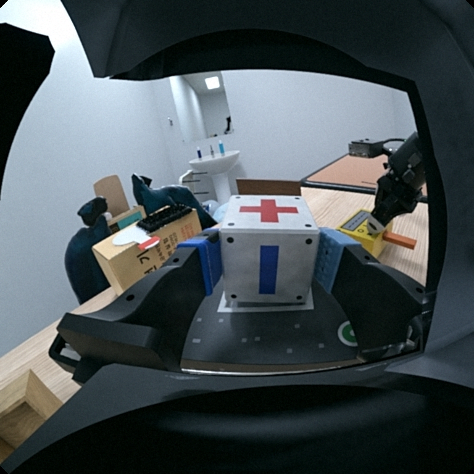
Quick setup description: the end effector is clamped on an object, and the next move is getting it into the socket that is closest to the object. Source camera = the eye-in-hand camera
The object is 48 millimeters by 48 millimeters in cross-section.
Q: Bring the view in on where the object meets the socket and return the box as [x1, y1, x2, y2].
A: [190, 180, 350, 340]
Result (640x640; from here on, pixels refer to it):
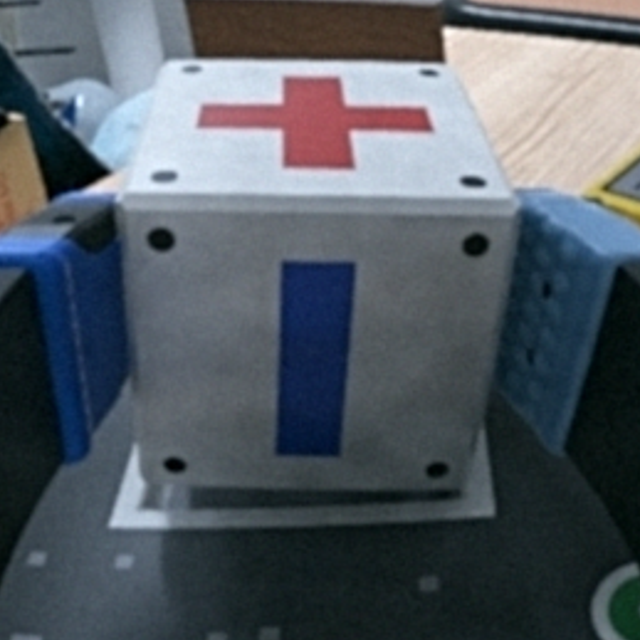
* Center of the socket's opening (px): [309, 401]
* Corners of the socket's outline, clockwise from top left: [191, 326], [444, 308], [465, 497], [139, 508]
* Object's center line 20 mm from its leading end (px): [308, 288]
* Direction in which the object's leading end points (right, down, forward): [0.03, 0.86, 0.50]
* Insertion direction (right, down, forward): [0.18, 0.87, 0.46]
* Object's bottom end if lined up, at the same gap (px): [305, 373]
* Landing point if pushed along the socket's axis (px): [307, 416]
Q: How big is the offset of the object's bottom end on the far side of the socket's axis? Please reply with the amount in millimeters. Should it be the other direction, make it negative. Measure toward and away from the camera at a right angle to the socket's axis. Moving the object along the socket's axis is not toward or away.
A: -4.0
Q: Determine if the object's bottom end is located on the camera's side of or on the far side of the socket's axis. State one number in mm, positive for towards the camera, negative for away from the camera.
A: 4.0
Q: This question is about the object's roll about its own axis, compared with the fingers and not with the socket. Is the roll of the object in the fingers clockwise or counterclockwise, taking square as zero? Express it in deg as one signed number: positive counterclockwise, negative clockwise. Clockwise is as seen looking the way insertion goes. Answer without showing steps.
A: -3
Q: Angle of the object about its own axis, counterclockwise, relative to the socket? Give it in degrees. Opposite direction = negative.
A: 4
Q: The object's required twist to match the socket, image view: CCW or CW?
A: CW
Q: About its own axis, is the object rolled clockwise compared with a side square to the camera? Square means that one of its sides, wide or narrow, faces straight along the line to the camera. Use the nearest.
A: No
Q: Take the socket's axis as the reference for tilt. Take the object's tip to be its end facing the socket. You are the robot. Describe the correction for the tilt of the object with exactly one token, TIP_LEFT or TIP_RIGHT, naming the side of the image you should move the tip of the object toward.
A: TIP_RIGHT
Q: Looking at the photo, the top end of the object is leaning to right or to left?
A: right
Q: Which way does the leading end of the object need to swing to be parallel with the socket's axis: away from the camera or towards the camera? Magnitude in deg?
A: 2° towards
